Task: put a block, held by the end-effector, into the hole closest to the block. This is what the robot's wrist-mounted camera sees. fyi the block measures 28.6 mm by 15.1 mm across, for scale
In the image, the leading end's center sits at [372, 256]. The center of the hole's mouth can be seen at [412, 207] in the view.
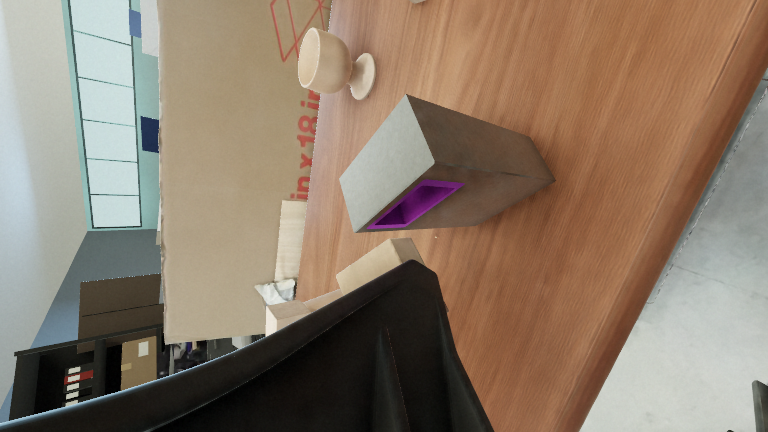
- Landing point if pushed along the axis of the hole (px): [362, 220]
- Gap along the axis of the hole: 15.0 mm
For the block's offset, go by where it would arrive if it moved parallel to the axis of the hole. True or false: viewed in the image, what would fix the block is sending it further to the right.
True
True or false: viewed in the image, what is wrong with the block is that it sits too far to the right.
False
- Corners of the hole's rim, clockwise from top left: [373, 225], [421, 185], [455, 188], [406, 224]
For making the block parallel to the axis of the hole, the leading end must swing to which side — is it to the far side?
Yes
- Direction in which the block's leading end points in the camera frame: [-0.42, -0.85, 0.32]
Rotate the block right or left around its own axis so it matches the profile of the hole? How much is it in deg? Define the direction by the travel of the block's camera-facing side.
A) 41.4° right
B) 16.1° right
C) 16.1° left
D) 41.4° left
C
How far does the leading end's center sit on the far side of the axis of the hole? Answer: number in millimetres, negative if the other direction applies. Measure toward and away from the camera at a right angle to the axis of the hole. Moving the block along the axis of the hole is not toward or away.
-4.5
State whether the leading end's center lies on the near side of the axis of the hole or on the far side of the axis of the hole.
Near side
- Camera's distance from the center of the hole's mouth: 11.5 cm
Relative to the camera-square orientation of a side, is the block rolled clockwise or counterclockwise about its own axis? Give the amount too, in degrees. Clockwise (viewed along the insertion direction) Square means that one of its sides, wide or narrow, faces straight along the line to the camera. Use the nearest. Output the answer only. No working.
35.7° counterclockwise
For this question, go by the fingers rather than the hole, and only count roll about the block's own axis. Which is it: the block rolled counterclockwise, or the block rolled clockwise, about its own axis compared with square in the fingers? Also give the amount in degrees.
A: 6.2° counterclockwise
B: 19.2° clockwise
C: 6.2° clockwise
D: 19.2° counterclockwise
C
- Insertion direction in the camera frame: [-0.29, -0.89, 0.35]
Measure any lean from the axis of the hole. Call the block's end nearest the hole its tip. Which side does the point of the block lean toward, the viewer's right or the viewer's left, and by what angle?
The viewer's left, 8.1°
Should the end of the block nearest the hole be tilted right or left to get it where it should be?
right
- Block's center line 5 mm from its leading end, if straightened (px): [376, 268]
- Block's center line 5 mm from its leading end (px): [378, 268]
